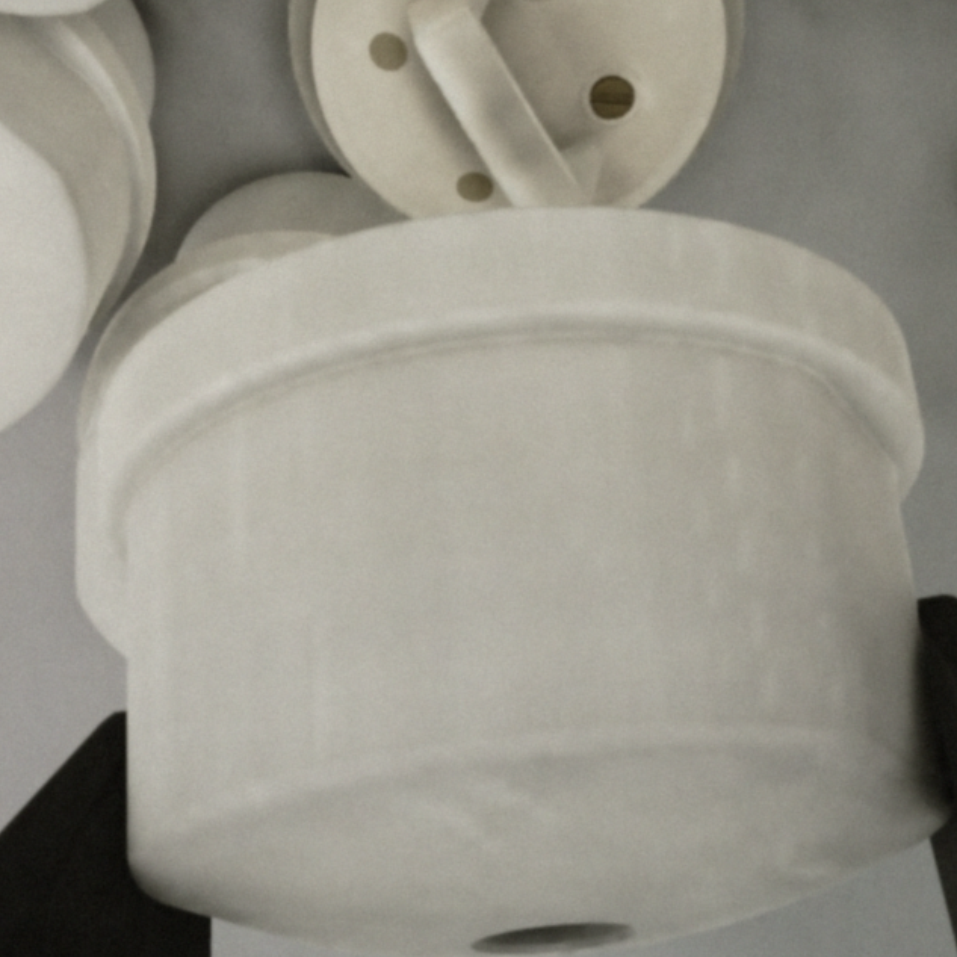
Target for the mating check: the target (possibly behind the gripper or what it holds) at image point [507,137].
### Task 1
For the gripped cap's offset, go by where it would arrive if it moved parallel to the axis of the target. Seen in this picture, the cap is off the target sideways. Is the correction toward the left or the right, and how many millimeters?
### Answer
Toward the right, 2.1 mm
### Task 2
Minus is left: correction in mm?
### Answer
2.1 mm
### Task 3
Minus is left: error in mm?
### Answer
-2.1 mm
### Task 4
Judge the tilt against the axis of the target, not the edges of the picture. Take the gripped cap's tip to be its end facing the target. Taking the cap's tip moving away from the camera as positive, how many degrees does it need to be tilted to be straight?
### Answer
33°
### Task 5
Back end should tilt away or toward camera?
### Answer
toward
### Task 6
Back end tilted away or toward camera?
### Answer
away
